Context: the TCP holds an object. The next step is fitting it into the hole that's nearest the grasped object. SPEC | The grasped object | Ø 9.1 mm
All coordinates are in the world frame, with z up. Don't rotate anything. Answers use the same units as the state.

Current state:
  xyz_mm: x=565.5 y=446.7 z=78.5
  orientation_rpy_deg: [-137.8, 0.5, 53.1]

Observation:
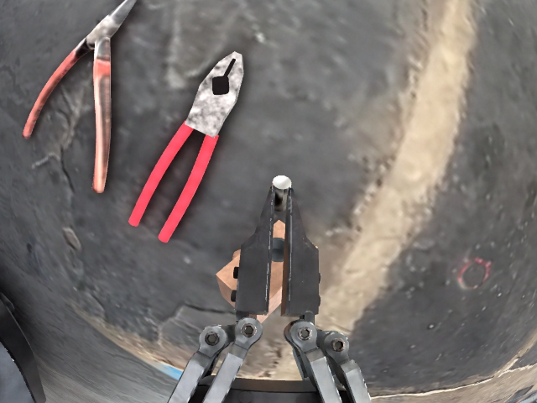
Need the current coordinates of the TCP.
x=565.5 y=446.7 z=78.5

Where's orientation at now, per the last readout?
[-137.8, 0.5, 53.1]

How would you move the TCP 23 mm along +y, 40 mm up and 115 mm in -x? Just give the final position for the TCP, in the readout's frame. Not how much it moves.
x=450.5 y=469.7 z=118.5
